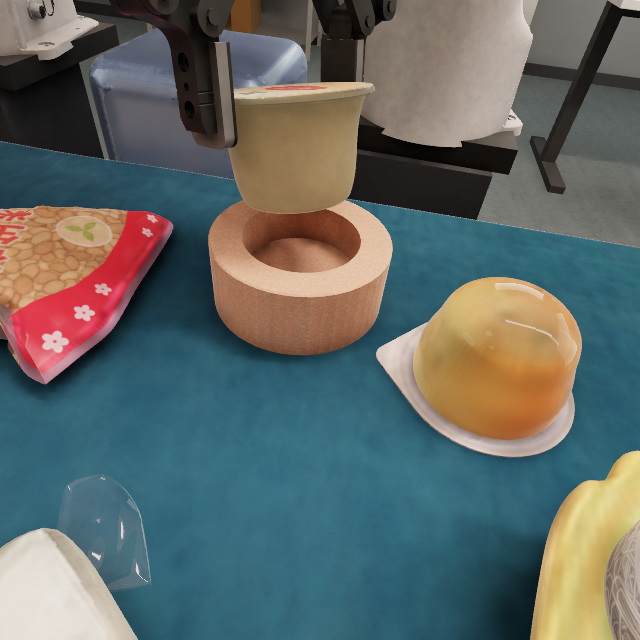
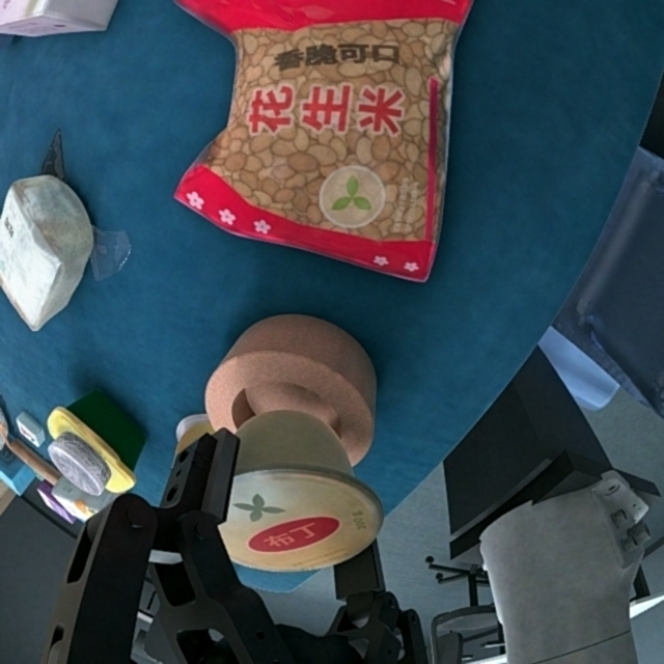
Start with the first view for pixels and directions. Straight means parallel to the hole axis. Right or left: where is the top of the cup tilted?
left
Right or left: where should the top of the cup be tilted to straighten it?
right
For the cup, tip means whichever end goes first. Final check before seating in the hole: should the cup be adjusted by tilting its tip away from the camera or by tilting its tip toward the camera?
It should be adjusted by tilting its tip 14° away from the camera.
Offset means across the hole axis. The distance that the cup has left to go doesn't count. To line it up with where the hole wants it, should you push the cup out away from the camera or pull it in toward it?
Pull in
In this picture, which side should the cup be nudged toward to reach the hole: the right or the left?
It should be nudged toward the right.
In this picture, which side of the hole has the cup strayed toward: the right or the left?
It has strayed toward the left.
